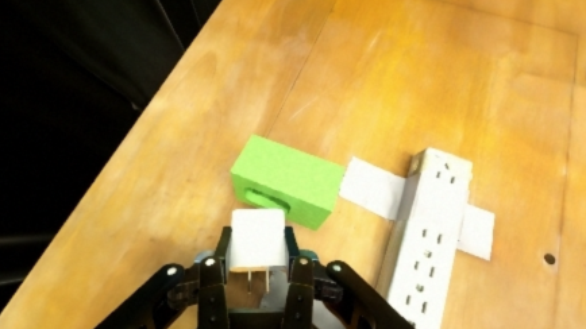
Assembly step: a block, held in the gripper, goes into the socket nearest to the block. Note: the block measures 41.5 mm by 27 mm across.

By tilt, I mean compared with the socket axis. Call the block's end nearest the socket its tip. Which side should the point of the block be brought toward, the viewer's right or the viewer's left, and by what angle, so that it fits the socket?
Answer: The viewer's right, 24°

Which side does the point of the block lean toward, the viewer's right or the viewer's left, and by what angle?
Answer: The viewer's left, 24°
